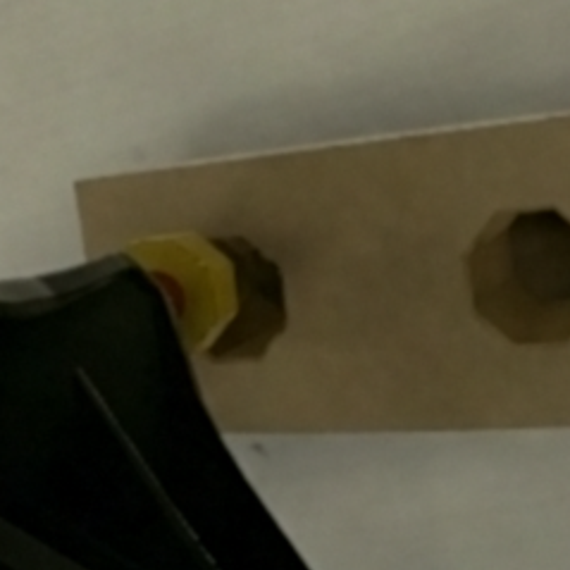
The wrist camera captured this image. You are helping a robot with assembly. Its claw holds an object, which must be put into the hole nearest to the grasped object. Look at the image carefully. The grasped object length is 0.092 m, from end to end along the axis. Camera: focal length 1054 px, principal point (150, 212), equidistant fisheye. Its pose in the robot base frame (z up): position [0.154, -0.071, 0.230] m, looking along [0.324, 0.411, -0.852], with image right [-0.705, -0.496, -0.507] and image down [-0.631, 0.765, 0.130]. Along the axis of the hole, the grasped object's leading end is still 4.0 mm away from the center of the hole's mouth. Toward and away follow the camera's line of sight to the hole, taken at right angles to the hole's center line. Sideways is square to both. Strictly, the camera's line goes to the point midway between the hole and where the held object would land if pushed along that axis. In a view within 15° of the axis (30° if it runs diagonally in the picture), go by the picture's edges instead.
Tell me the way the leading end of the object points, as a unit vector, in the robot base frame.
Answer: [0.09, 0.16, -0.98]

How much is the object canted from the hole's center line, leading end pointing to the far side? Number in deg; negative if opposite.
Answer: 10

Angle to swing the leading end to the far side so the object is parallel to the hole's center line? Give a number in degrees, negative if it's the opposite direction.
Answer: -10
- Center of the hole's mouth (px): (227, 301)
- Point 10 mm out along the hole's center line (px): (204, 311)
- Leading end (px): (208, 279)

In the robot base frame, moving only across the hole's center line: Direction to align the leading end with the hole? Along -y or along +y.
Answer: +y
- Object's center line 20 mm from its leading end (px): (175, 293)

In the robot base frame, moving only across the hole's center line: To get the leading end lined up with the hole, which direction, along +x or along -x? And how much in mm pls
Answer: -x, 4.6 mm
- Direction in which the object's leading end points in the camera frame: [0.35, -0.07, 0.93]

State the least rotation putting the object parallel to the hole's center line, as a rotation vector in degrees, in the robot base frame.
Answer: [-9, 5, 0]
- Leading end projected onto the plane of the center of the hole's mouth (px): (218, 275)
